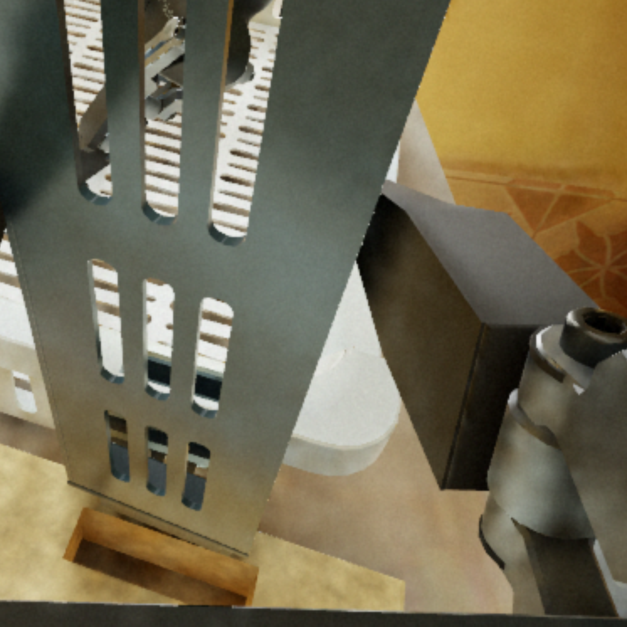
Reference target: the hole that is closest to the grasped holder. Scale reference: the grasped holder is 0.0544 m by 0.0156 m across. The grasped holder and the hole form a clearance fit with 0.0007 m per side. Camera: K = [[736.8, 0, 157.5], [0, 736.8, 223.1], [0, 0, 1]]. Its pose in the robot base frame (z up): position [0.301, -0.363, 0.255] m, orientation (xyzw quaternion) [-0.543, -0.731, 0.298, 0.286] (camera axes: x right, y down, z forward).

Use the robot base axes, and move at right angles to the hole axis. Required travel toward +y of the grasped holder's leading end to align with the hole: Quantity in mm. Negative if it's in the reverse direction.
3
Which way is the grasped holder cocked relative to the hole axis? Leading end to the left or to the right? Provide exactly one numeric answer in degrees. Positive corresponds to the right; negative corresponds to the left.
3
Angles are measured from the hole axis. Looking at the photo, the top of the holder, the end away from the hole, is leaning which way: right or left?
left
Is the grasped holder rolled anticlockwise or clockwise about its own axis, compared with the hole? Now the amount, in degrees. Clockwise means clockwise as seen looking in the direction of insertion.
Clockwise, 4°
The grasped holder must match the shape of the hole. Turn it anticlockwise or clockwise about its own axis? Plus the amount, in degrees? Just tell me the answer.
Anticlockwise, 4°
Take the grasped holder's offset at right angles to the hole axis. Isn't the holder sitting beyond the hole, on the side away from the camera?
Yes
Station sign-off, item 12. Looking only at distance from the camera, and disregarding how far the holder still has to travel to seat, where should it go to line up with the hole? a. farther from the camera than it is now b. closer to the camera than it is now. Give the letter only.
b
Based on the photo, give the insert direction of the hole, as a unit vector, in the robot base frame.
[0.00, 0.00, -1.00]
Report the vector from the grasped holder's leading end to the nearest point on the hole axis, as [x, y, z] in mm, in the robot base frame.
[13.3, 2.8, 0.0]
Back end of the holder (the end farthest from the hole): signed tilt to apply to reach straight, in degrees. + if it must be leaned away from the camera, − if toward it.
11°
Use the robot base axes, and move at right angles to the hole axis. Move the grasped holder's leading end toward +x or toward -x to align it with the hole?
+x
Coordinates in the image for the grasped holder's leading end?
(164, 514)
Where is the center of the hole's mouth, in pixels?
(161, 563)
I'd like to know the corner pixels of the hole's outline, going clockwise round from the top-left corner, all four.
(83, 506), (259, 567), (247, 625), (62, 558)
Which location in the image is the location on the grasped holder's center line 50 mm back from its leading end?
(166, 451)
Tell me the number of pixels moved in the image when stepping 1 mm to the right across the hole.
3.4
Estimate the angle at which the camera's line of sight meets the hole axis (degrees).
25°
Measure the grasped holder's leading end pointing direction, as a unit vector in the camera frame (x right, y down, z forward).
[-0.01, 0.63, 0.78]
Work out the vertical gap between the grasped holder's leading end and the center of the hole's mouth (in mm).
3 mm
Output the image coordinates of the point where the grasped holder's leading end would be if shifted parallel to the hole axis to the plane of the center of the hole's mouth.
(163, 519)
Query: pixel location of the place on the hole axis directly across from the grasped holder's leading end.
(162, 559)
